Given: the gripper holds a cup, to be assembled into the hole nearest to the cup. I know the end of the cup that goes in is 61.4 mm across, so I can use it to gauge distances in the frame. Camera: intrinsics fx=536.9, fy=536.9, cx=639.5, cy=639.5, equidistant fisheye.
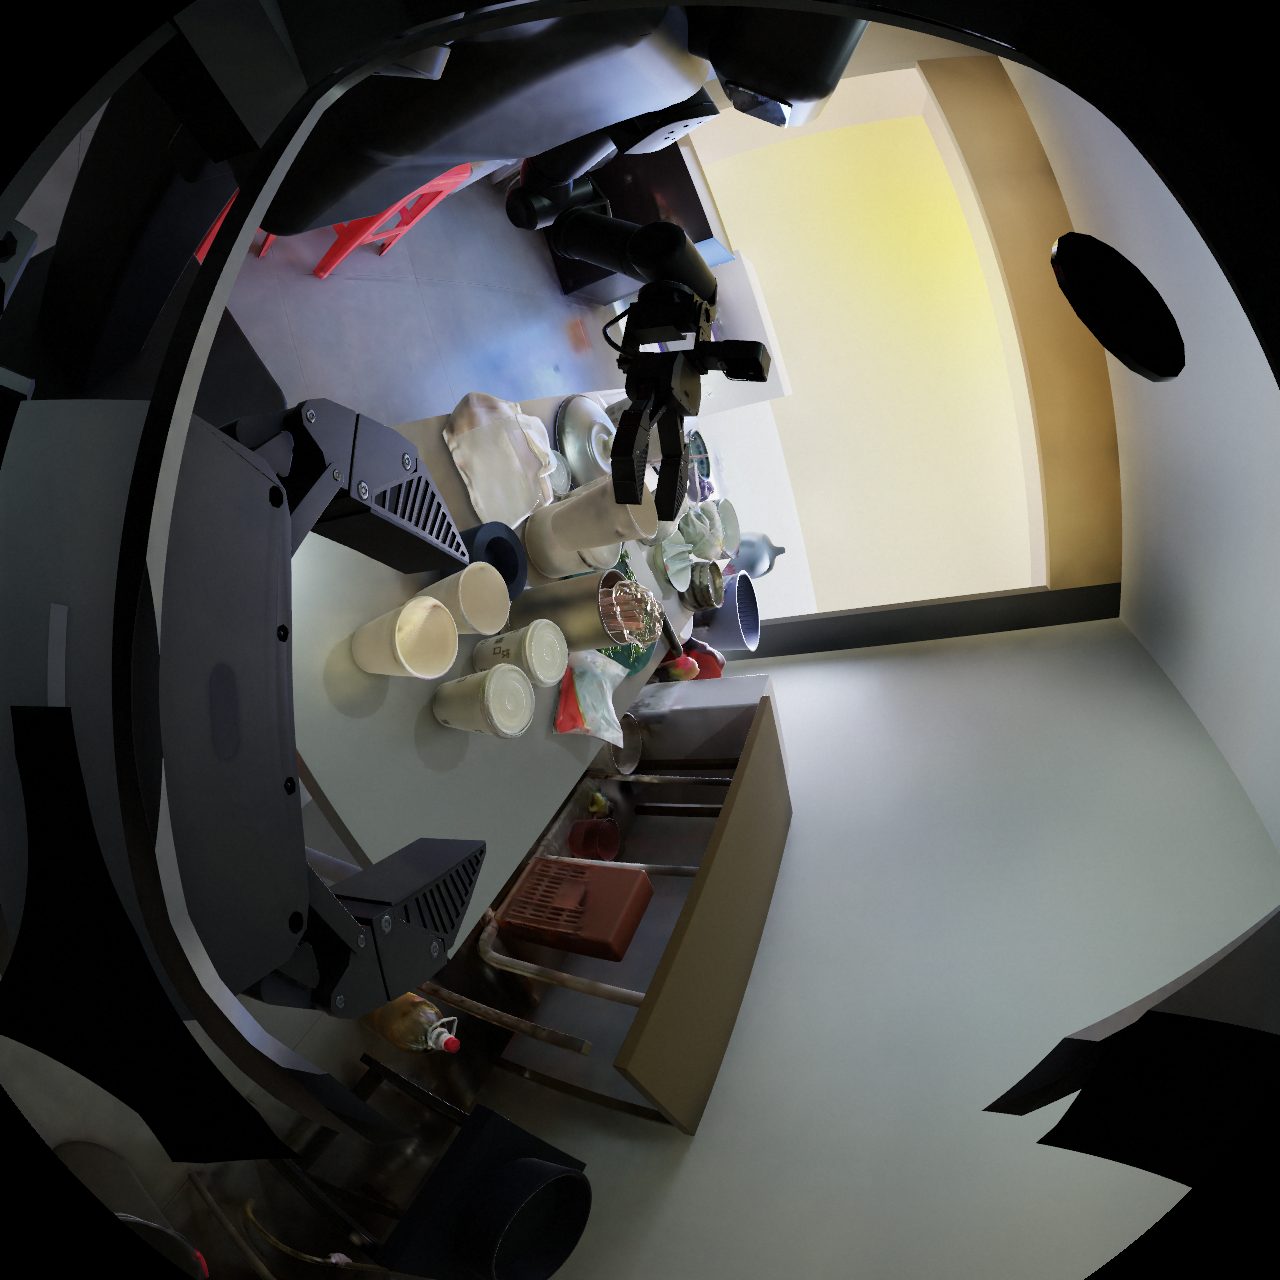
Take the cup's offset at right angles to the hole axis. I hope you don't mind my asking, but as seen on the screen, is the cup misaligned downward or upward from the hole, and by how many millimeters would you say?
Upward, 16 mm
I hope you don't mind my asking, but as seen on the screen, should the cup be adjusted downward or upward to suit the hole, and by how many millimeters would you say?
Downward, 16 mm
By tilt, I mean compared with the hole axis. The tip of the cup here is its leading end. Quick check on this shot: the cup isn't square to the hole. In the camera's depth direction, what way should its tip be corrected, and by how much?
Away from the camera, 3°
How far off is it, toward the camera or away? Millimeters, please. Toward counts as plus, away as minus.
-5 mm
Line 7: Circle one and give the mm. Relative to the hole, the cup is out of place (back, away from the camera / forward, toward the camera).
Back, away from the camera, 5 mm
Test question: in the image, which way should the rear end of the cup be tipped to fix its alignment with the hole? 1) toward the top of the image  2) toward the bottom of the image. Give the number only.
2
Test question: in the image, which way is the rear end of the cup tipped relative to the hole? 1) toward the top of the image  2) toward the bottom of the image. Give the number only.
1
